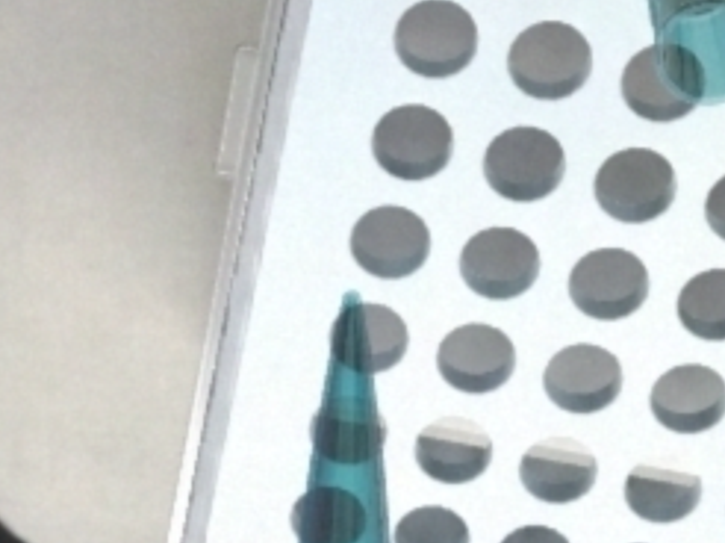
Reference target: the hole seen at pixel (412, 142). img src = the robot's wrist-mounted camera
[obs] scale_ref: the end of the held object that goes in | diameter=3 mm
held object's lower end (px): (352, 298)
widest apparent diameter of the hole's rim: 81 px
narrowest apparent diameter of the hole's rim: 74 px
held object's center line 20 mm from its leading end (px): (348, 424)
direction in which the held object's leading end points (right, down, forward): [0.03, -0.47, 0.88]
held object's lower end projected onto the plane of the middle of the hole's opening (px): (365, 138)
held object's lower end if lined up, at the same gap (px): (405, 302)
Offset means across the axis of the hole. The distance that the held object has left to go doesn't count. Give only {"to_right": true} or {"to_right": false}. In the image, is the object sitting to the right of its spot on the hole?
{"to_right": false}
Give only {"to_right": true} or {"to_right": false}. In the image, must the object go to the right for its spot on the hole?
{"to_right": true}
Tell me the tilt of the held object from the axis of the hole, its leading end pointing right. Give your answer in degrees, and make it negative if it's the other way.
-1
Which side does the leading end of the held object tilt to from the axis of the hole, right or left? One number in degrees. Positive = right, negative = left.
-1
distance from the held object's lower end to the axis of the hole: 4.4 mm
